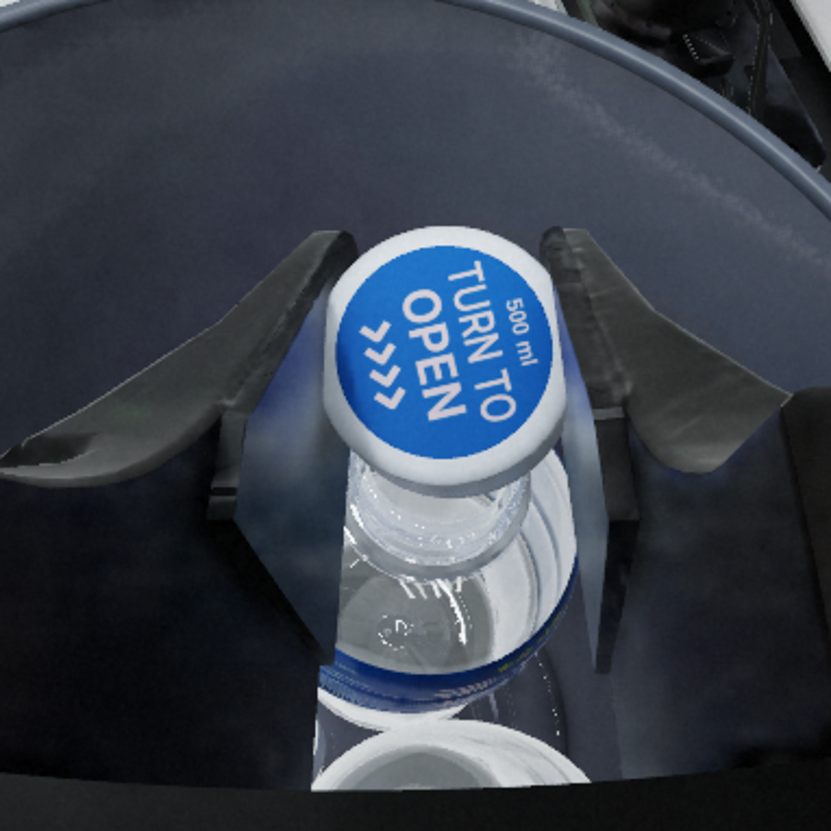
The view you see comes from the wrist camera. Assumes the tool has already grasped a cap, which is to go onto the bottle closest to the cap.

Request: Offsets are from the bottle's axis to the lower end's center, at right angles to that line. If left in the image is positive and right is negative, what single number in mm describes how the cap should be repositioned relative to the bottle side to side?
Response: -1 mm

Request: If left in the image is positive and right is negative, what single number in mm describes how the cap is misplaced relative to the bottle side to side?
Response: +1 mm

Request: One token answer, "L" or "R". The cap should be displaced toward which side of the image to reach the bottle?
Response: R

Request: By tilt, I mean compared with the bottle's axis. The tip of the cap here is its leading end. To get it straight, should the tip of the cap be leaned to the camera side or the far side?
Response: Lean it 13° to the camera side.

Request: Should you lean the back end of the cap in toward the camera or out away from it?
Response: away

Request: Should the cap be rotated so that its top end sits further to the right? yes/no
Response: yes

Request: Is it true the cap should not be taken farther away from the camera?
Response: Yes

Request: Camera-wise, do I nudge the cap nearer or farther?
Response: nearer

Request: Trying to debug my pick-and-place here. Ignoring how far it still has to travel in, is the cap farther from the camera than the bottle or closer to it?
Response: Farther
